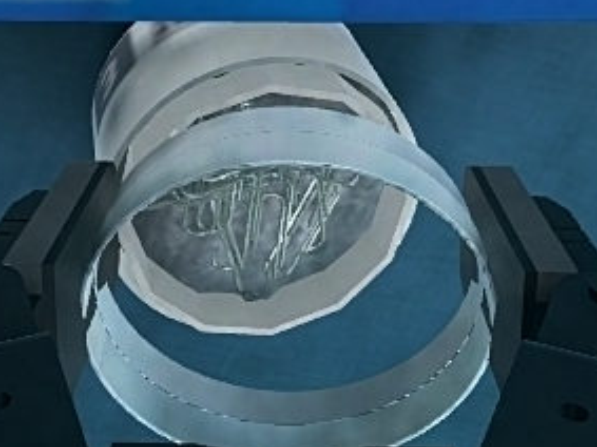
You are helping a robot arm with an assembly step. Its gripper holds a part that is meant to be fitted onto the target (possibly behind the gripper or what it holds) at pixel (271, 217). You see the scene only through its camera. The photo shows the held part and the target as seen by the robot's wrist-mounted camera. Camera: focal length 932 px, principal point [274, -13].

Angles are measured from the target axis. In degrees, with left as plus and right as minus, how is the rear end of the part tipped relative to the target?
+14°

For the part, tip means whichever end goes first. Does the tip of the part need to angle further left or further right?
Further left

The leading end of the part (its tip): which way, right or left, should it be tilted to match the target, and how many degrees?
Left, 14°

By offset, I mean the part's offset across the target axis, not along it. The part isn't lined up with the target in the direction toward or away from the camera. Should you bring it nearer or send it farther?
Farther

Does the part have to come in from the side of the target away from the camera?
No
